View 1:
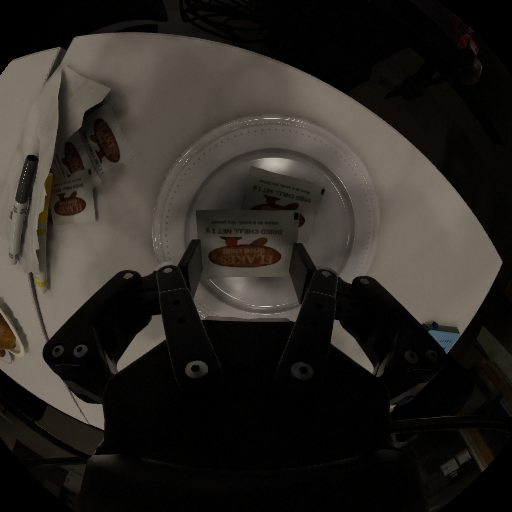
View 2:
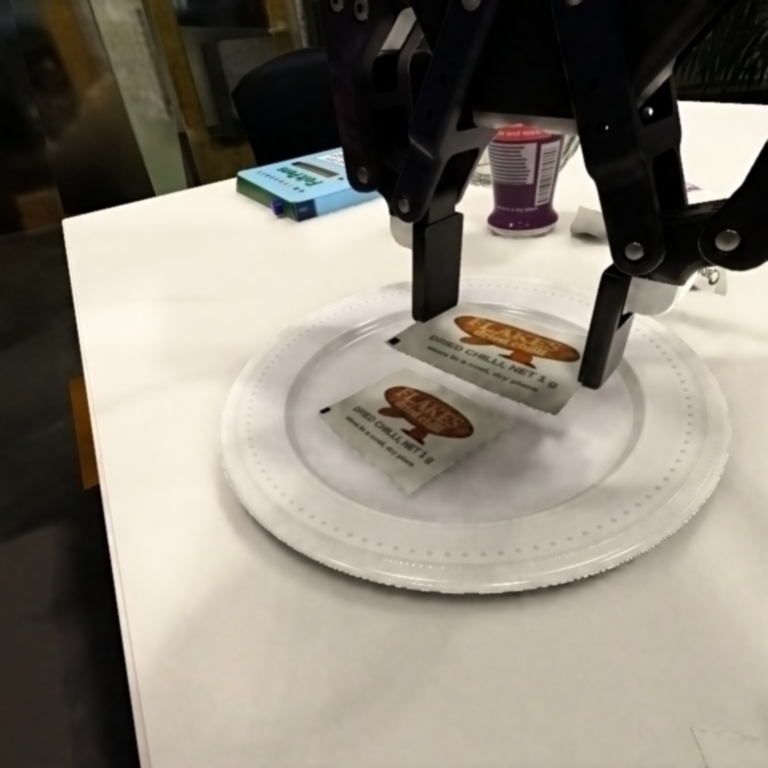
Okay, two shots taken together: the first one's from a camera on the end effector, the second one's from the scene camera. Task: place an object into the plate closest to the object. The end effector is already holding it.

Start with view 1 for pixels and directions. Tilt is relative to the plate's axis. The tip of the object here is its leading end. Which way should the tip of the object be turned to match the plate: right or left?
Left
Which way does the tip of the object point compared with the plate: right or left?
Right
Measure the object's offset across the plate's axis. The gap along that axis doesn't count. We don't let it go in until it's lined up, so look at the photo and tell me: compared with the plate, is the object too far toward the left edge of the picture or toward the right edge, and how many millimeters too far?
Toward the left edge, 19 mm
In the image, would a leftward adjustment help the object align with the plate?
No
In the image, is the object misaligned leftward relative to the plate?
Yes
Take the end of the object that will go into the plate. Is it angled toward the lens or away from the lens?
Toward the lens
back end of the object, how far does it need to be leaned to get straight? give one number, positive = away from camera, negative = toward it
-3°
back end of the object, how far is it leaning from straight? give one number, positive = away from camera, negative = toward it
+3°
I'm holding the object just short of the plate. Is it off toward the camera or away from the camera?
It's off toward the camera.
